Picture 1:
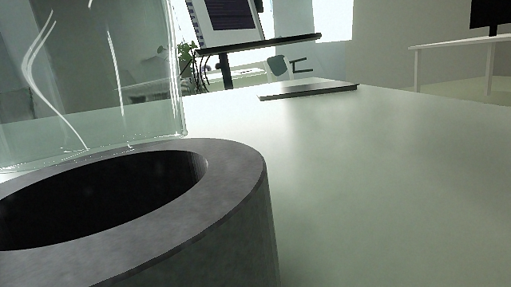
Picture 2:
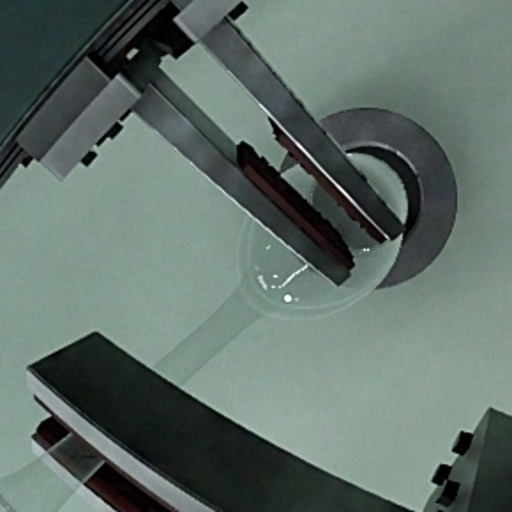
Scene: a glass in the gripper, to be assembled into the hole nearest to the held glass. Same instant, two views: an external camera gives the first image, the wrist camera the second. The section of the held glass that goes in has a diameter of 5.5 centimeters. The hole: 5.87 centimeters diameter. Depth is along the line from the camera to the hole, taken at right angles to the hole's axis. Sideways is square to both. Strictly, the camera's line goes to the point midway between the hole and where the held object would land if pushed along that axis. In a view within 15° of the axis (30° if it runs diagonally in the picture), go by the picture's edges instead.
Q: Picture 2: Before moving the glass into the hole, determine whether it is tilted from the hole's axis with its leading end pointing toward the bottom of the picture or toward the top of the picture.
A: up
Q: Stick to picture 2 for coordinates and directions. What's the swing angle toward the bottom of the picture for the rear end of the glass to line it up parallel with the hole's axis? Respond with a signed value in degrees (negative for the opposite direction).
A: -11.9
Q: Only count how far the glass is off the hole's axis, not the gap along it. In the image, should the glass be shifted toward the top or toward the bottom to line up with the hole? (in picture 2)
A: Toward the top
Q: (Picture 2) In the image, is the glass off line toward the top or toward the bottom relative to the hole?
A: Toward the bottom
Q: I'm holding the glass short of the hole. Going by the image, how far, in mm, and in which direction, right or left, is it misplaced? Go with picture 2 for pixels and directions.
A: 3.0 mm, left
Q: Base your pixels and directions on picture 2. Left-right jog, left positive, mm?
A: -3.0 mm
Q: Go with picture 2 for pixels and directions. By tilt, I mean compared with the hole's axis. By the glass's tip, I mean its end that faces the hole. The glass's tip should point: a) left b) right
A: a
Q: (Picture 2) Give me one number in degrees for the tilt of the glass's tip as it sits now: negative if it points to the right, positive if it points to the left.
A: -10.4°
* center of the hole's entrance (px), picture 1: (105,183)
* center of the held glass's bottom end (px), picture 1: (103,153)
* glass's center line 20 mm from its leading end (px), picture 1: (87,86)
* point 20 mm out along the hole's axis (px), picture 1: (84,115)
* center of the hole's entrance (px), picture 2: (364,199)
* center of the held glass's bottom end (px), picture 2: (357,203)
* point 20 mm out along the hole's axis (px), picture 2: (361,200)
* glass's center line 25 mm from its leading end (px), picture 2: (342,216)
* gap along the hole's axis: 8.0 mm
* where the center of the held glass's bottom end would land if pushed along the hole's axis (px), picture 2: (358,203)
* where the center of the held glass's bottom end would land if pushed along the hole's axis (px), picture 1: (111,178)
